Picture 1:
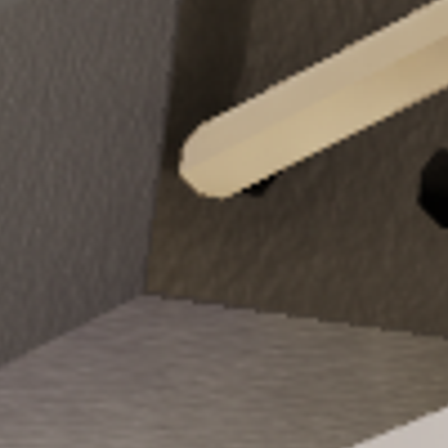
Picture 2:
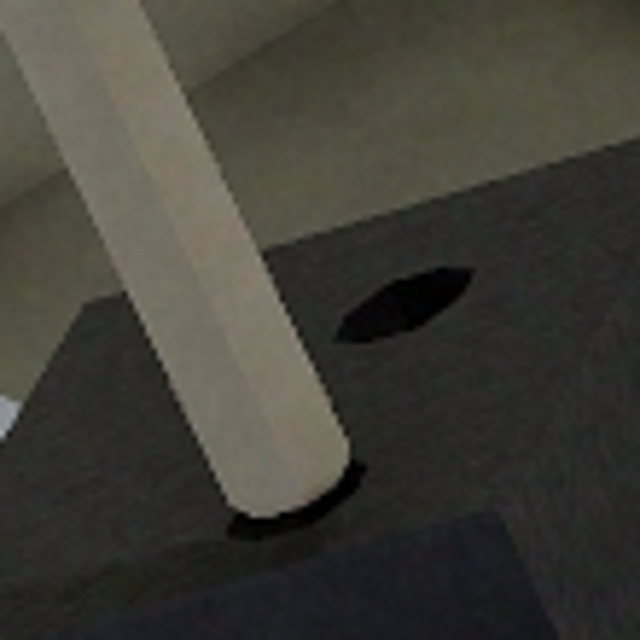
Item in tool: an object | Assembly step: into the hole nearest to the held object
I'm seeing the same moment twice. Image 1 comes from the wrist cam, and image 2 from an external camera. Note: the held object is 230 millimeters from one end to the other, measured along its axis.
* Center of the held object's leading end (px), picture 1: (205, 165)
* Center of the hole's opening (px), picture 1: (245, 152)
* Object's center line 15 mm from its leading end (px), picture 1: (307, 112)
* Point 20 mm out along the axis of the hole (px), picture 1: (365, 86)
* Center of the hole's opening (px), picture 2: (296, 500)
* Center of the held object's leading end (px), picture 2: (298, 492)
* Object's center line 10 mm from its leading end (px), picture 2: (211, 310)
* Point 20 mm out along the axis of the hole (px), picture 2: (126, 147)
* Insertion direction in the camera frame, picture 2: [0.42, 0.84, 0.34]
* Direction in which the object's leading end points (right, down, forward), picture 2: [0.43, 0.87, 0.26]
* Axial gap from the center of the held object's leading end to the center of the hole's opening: 2 mm
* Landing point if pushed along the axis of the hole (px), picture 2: (317, 532)
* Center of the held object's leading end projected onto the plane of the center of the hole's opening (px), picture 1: (192, 172)
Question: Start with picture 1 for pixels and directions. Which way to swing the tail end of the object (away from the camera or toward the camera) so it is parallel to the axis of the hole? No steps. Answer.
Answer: Toward
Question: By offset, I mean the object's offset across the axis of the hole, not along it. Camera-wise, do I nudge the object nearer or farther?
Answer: farther
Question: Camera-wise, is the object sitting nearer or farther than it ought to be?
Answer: nearer
